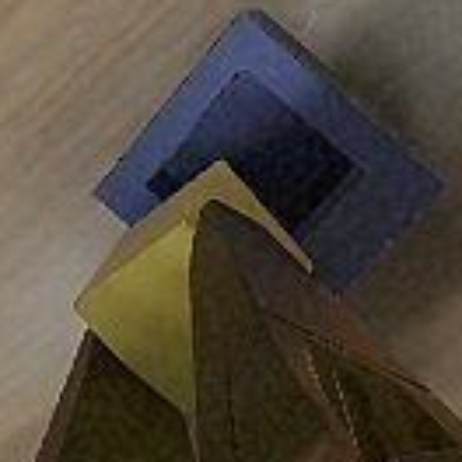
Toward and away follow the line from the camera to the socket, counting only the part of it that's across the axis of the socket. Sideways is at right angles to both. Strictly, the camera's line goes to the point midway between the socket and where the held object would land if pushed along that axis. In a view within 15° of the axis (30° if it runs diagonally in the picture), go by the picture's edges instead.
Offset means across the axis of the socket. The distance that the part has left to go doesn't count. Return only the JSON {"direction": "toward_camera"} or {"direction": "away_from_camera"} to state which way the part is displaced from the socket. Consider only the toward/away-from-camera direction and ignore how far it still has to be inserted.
{"direction": "away_from_camera"}
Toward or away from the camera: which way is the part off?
Away from the camera
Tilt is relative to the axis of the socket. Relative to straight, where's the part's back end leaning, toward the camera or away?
It's leaning away from the camera.
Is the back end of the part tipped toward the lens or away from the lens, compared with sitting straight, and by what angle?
Away from the lens, 10°
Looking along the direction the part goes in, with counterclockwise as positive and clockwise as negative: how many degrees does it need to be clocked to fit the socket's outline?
10°
